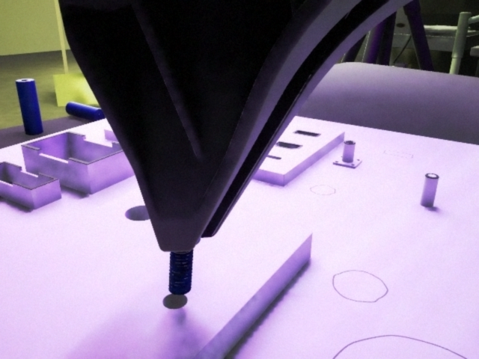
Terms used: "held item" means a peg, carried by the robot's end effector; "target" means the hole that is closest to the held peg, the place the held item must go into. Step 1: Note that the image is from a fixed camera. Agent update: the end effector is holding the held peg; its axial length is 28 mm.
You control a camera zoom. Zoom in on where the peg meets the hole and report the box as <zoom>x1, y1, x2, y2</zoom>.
<zoom>120, 220, 240, 340</zoom>
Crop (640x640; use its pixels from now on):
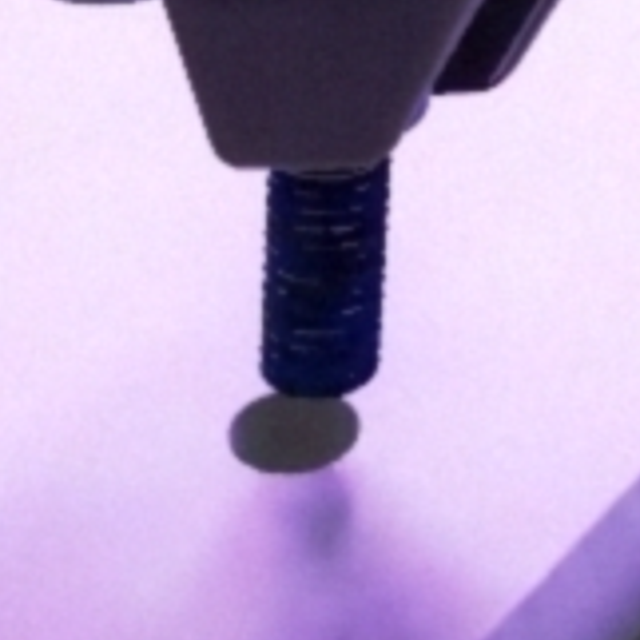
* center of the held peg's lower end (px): (319, 368)
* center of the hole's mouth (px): (294, 429)
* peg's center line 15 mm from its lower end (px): (329, 171)
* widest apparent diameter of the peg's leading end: 119 px
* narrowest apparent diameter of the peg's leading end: 69 px
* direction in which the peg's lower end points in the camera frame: [-0.09, 0.93, 0.34]
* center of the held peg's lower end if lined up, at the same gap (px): (288, 344)
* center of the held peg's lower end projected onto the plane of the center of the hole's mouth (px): (324, 454)

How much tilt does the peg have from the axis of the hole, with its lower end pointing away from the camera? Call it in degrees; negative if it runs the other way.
-2

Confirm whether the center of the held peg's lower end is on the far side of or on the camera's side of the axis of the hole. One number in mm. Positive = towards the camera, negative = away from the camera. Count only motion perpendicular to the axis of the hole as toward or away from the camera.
3

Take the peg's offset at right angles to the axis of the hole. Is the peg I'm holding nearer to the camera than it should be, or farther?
It's nearer than it should be.

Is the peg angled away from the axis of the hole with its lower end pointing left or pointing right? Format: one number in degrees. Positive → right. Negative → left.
-5

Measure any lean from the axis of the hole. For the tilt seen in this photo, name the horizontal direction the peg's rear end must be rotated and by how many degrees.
Left, 5°
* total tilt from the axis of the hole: 5°
